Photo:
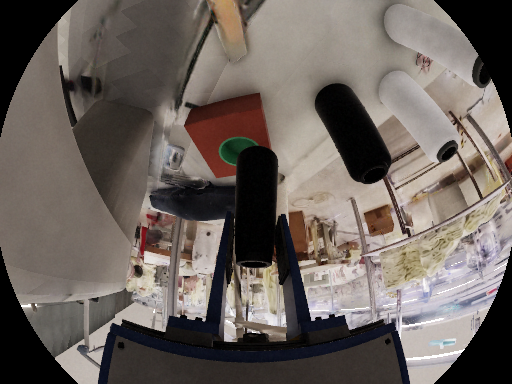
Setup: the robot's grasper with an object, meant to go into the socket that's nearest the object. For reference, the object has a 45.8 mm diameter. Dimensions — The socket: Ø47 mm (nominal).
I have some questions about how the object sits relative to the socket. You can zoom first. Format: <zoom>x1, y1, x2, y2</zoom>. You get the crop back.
<zoom>110, 40, 360, 290</zoom>
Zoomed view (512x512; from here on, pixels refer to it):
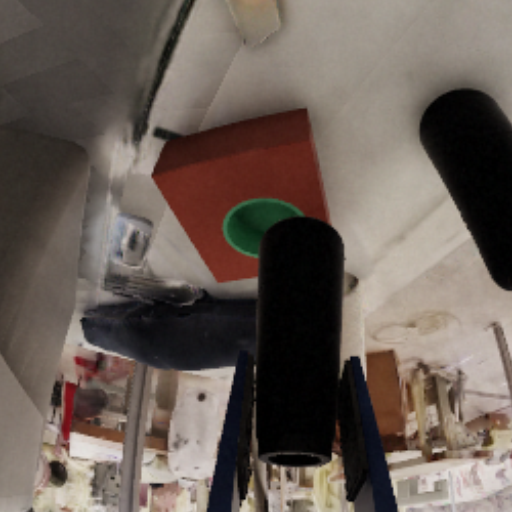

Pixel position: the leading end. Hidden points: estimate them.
[302, 245]

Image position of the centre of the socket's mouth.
[266, 230]

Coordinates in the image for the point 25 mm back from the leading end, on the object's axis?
[300, 279]

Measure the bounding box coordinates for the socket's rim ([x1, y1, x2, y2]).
[226, 201, 305, 255]

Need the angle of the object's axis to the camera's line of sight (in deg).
43.5

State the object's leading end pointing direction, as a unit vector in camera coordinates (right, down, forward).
[0.03, -0.81, 0.59]

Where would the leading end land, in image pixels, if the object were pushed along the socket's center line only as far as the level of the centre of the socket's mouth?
[301, 218]

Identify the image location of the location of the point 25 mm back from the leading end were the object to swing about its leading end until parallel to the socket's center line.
[303, 282]

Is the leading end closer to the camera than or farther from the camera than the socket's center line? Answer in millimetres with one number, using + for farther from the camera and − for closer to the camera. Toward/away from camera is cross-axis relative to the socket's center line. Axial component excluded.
-10.5

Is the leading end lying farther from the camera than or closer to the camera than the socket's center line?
Closer

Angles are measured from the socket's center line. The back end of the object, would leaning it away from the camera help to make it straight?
Yes

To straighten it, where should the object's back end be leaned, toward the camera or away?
It should be leaned away from the camera.
